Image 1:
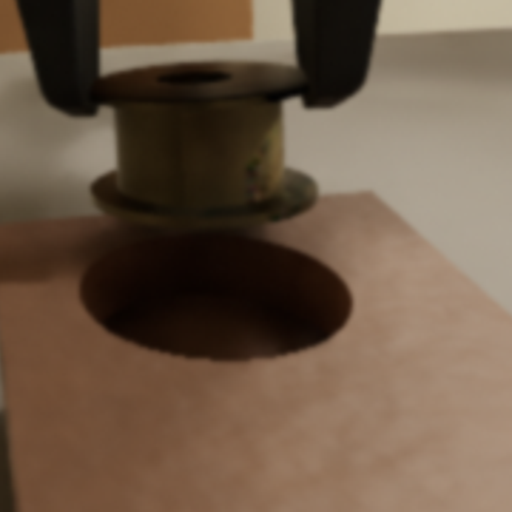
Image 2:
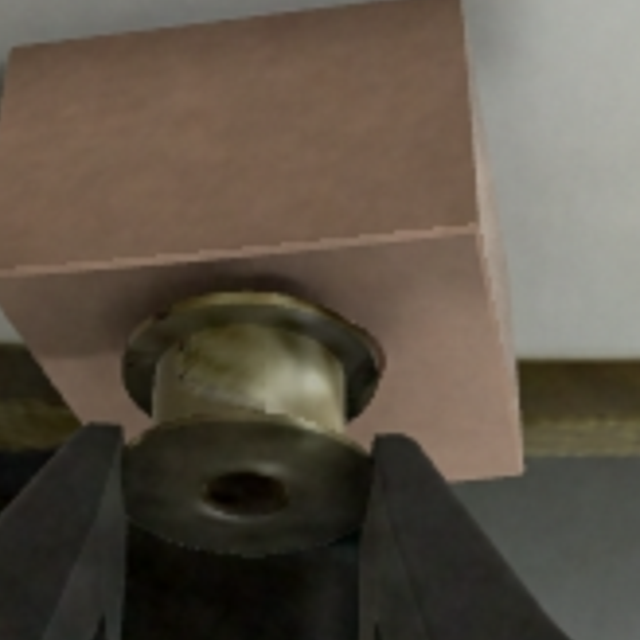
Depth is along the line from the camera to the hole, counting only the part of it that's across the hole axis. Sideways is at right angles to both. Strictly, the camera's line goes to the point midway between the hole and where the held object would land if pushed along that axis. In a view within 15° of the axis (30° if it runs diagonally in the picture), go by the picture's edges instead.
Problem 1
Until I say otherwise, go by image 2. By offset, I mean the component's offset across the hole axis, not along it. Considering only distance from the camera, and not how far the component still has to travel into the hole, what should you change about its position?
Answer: Move it farther from the camera
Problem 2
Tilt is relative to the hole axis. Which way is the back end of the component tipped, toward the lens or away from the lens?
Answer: Toward the lens
